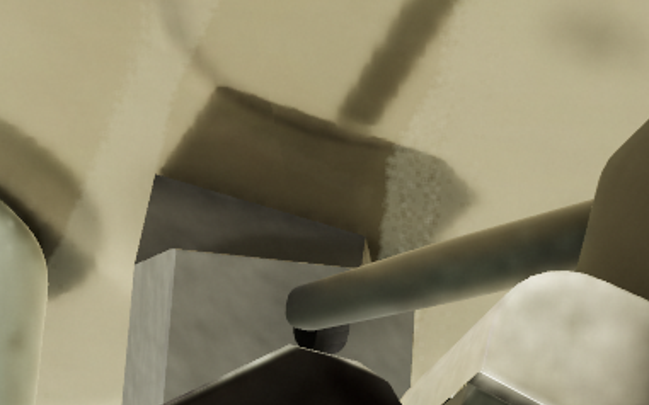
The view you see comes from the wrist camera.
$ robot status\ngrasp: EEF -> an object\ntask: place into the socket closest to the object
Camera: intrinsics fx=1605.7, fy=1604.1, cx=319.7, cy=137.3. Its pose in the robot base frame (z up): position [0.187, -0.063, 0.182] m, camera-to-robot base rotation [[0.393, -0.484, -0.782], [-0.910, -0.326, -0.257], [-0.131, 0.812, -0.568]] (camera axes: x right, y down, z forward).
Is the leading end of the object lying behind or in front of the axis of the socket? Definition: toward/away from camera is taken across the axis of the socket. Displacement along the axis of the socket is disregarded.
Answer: in front

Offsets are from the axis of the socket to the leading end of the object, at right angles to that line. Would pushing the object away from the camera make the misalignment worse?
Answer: No

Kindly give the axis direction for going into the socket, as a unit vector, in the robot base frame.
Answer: [-0.94, 0.00, -0.35]

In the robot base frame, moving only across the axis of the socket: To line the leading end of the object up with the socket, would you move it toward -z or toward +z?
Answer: +z

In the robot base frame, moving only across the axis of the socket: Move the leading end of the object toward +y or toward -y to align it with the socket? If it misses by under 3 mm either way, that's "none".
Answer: -y

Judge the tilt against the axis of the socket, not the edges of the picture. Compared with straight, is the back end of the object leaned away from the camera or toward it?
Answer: Toward the camera

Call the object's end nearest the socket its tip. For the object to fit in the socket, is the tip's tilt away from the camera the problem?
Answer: Yes

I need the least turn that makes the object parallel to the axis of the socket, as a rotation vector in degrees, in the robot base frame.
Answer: [2, 2, -5]

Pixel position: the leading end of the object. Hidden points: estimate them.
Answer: (305, 308)

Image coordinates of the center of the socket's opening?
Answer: (321, 324)

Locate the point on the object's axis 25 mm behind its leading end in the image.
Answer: (339, 299)

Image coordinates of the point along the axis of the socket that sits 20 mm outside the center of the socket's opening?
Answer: (361, 317)

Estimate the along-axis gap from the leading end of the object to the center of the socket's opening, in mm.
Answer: 2.7

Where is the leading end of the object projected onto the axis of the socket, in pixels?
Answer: (326, 323)

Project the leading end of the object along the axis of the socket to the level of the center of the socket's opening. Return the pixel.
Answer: (300, 309)
